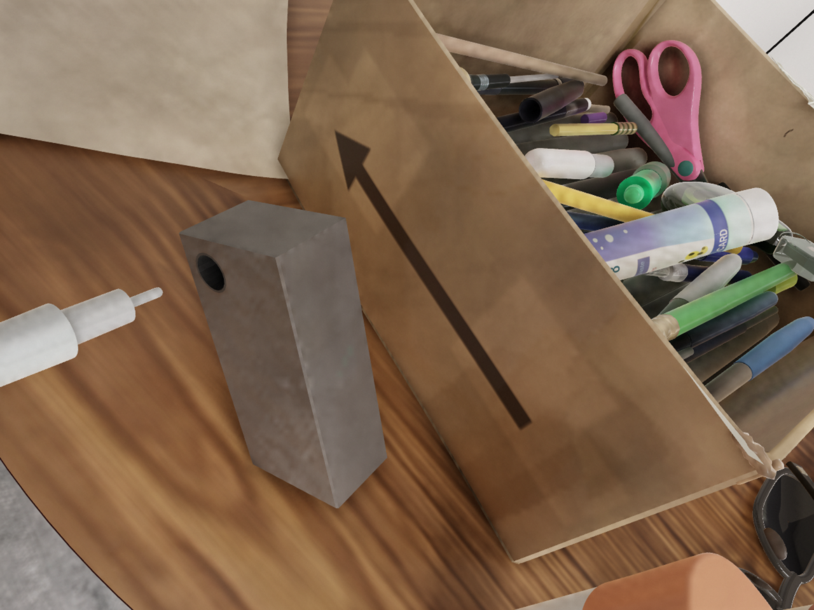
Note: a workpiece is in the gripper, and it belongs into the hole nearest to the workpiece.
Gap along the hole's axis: 12.2 mm
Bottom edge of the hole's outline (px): (221, 290)
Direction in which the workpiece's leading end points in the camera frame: [0.58, -0.36, 0.73]
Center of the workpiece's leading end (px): (161, 290)
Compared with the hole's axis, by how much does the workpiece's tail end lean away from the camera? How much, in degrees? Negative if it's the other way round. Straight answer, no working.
-4
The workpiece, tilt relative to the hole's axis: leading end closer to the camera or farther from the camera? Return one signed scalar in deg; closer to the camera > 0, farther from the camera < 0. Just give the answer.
-4
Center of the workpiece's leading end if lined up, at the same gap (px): (170, 294)
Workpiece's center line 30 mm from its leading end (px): (38, 339)
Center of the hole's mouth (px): (210, 273)
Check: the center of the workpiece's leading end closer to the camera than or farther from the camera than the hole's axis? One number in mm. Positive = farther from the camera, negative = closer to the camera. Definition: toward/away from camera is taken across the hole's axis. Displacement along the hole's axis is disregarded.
3.2
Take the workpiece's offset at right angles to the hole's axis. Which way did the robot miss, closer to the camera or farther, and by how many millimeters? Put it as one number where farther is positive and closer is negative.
+3.2 mm
